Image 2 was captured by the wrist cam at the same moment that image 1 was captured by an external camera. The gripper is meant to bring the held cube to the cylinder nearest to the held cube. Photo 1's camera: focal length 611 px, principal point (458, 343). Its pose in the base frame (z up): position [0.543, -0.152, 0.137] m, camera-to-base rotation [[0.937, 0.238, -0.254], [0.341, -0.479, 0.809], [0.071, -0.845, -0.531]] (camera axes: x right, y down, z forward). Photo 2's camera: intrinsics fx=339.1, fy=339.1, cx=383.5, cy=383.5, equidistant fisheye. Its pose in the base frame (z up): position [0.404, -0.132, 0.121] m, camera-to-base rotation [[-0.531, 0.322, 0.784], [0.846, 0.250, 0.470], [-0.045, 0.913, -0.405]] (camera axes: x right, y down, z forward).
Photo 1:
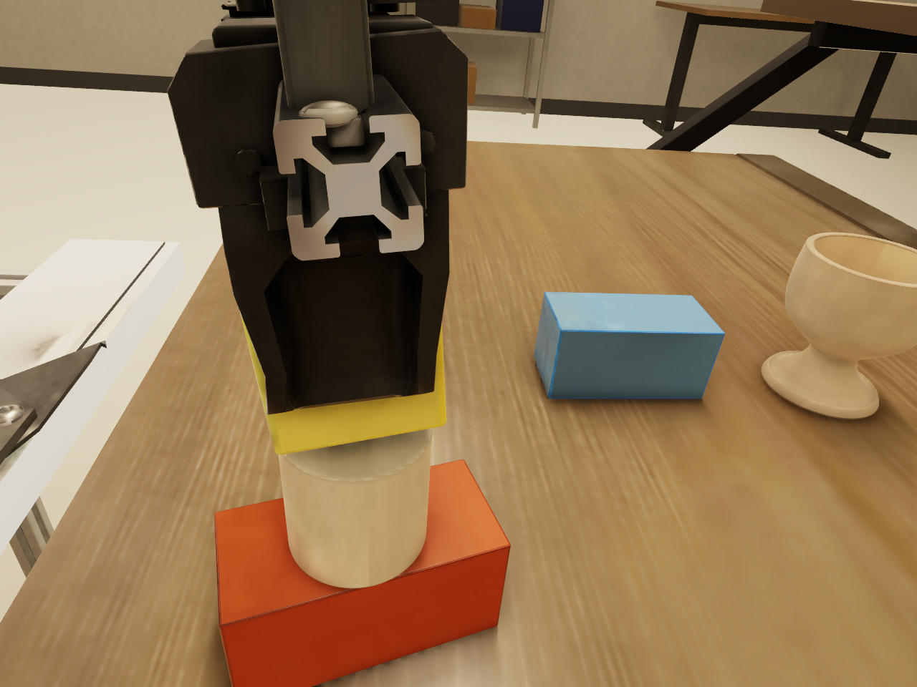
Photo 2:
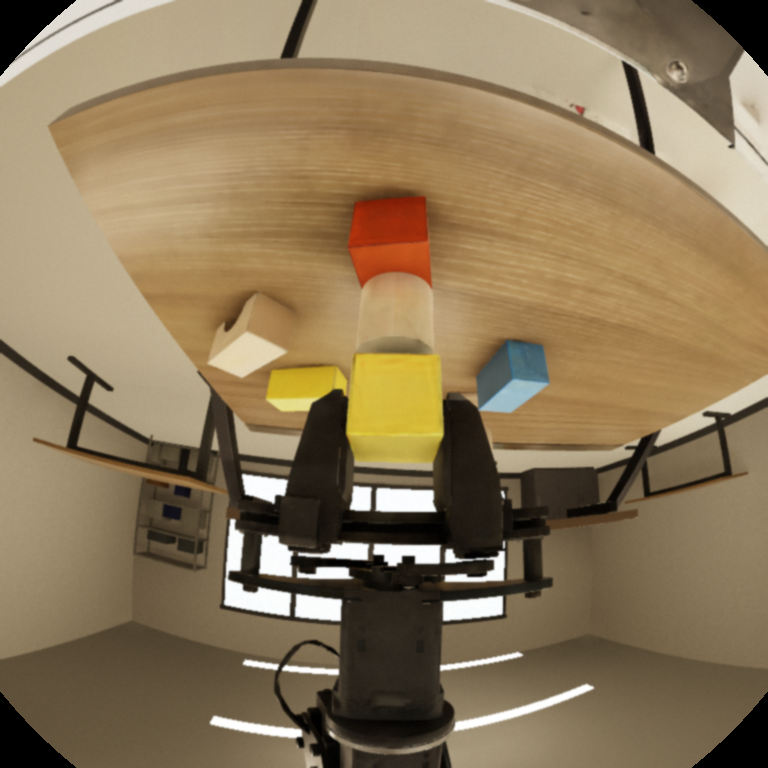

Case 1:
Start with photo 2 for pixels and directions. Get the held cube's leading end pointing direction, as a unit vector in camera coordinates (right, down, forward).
[0.03, -0.87, 0.49]

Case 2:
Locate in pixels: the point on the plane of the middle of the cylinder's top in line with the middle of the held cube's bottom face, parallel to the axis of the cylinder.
(396, 357)

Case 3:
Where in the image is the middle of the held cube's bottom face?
(396, 375)

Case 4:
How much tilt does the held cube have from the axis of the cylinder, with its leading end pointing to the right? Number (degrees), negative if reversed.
-1

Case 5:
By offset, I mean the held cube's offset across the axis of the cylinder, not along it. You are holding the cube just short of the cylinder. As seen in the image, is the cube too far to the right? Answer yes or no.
Yes

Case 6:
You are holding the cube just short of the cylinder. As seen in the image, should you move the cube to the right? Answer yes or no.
No

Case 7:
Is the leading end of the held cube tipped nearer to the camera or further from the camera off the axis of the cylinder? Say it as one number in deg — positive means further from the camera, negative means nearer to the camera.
6

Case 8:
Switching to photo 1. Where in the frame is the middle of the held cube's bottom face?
(355, 391)

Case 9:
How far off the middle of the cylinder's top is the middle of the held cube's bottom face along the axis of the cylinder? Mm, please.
7.5 mm

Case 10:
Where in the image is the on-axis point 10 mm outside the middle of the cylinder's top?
(354, 383)

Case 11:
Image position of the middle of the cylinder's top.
(355, 425)

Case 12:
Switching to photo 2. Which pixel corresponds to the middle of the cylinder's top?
(395, 356)

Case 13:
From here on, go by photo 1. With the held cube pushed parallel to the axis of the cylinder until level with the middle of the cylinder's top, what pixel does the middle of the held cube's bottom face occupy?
(356, 422)

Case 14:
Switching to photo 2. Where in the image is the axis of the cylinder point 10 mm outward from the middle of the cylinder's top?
(394, 380)
